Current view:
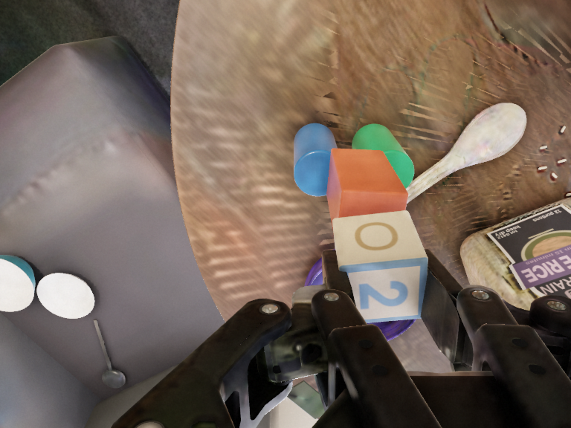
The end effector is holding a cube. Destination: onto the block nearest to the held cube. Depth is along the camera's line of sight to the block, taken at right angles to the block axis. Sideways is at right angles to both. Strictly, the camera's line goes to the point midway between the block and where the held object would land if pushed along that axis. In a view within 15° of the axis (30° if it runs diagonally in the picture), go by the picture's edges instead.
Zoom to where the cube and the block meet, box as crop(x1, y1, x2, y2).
crop(290, 120, 480, 310)
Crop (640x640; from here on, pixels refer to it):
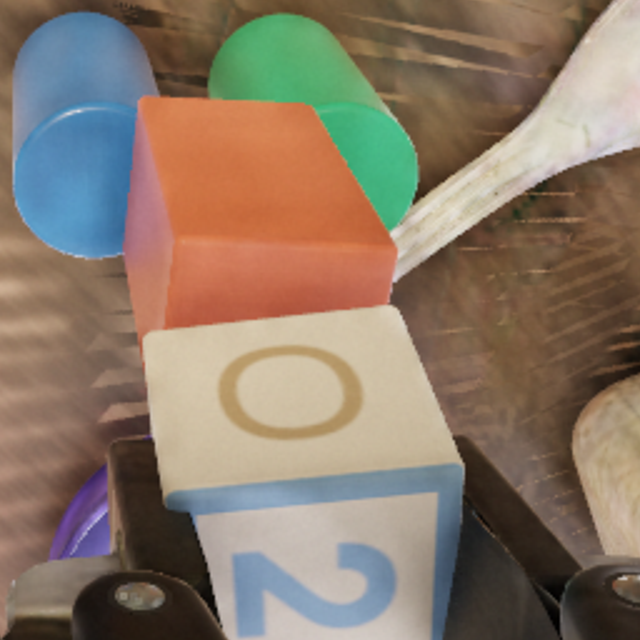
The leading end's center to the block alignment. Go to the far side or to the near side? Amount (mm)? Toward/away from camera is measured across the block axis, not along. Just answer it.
1.2 mm to the near side
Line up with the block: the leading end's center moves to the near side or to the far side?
near side
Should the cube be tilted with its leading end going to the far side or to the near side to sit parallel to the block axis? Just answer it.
far side
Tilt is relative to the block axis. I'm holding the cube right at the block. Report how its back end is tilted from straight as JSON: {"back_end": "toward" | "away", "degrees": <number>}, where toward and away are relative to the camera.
{"back_end": "away", "degrees": 6}
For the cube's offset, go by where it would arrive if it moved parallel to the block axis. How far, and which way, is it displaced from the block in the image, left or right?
3.0 mm left
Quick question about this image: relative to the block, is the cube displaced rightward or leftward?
It's displaced leftward.
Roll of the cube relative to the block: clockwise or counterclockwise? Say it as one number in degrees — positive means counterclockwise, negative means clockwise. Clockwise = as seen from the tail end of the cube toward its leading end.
11
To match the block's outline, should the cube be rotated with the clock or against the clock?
with
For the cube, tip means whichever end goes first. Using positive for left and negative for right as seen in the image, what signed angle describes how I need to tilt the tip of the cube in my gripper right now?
2°
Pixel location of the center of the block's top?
[273, 342]
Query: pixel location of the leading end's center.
[272, 413]
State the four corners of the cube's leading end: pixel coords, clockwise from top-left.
[140, 328], [398, 299], [393, 492], [159, 515]
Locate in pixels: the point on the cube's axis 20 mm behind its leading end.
[299, 522]
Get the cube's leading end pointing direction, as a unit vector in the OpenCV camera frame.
[0.02, -0.56, 0.83]
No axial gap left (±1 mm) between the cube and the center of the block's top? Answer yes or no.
no
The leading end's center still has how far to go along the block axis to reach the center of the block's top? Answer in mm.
14.9 mm
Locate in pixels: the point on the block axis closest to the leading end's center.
[293, 399]
